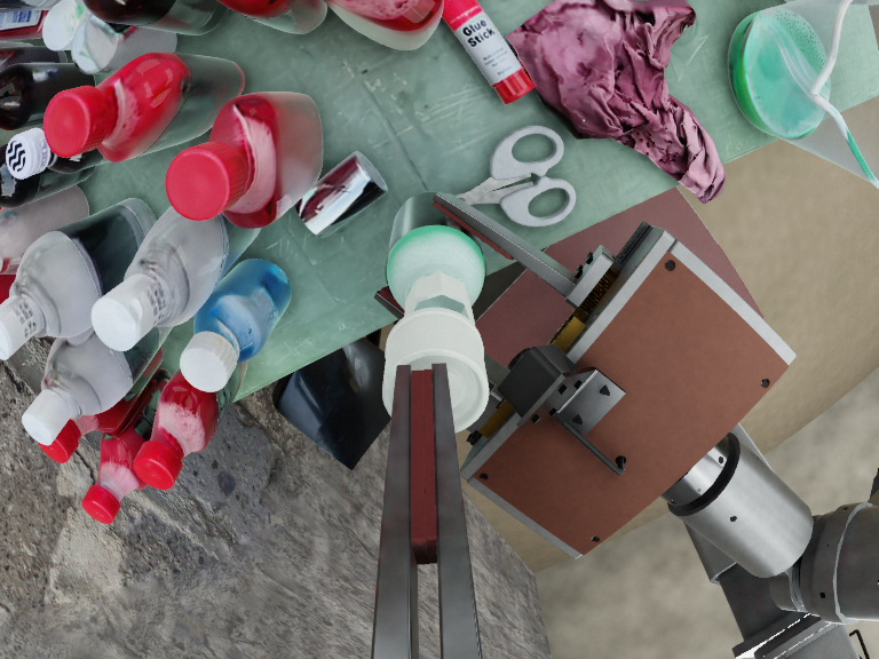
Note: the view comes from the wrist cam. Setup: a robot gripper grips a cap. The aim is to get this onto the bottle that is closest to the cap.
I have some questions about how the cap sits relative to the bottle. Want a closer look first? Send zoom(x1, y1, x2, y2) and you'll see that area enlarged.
zoom(340, 230, 510, 400)
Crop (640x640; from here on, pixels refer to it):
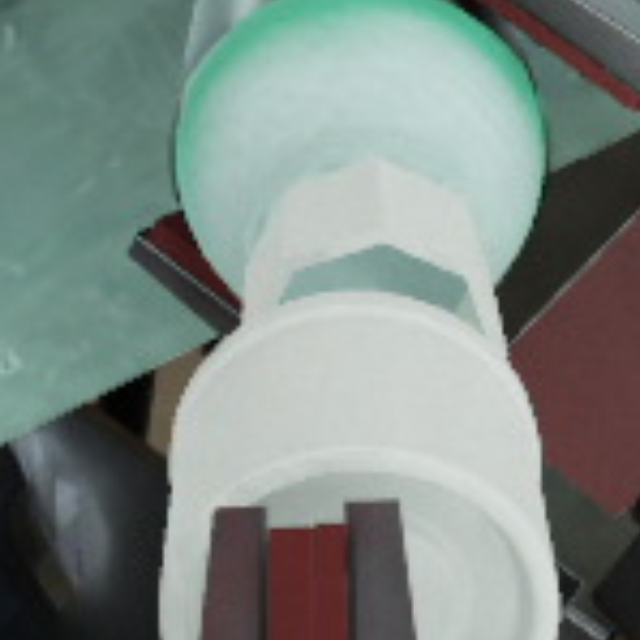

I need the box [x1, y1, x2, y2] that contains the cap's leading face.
[173, 283, 535, 601]

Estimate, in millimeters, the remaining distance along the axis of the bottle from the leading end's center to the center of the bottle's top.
20.7 mm

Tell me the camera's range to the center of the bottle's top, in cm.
16.1 cm

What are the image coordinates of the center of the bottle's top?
(375, 349)

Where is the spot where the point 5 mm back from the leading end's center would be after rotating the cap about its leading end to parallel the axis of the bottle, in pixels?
(356, 483)

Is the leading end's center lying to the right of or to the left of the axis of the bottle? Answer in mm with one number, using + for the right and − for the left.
-2.5

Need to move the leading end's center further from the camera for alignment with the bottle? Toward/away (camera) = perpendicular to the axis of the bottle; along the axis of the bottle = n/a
yes

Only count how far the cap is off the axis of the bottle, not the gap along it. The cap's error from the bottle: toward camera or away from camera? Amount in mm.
Toward camera, 2.0 mm.

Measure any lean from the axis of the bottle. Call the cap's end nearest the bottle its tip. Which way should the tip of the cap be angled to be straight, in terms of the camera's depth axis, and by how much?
Toward the camera, 4°

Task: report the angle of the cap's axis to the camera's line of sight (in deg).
29

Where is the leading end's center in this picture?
(354, 450)

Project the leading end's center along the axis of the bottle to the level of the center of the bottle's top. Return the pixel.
(348, 333)
